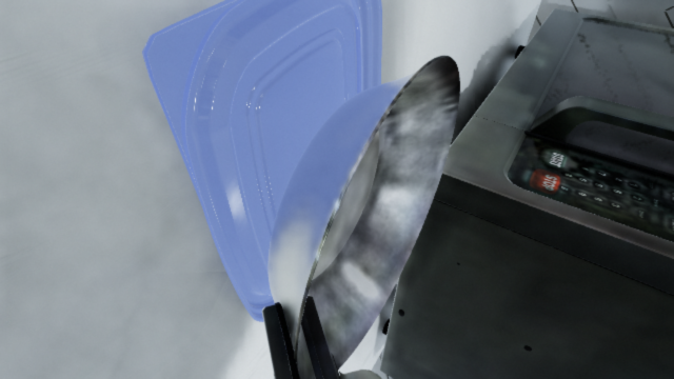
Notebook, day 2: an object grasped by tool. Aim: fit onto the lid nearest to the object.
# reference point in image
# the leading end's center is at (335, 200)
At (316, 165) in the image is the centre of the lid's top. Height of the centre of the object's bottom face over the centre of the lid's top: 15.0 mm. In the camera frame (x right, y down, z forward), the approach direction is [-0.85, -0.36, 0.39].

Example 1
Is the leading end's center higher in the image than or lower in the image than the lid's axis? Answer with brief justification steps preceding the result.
Leading end at (335, 200), lid at (316, 165)
Gap along the axis ≈ 15.0 mm
Pushed straight on, it lands at (307, 187)
Its miss has a component of 23.9 px down in the image
Scale that way ≈ 2.22 px/mm
Offset = 23.9 / 2.22 = 10.8 mm
Final answer: Lower

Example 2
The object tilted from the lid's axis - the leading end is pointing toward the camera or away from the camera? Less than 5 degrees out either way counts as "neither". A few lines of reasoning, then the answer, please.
If it were straight, the object would be seen about 67° from end-on
It's seen about 68° from end-on
Its tail end leans 68 - 67 = 1° away from the camera, so its leading end points toward the camera
Final answer: neither

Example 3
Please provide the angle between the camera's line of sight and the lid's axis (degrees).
63

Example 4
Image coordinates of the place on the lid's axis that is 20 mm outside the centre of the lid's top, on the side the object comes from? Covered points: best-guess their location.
(355, 181)

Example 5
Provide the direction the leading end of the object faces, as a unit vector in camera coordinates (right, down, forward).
[-0.85, -0.36, 0.38]

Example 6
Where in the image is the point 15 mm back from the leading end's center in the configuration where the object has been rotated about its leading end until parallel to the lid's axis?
(365, 213)
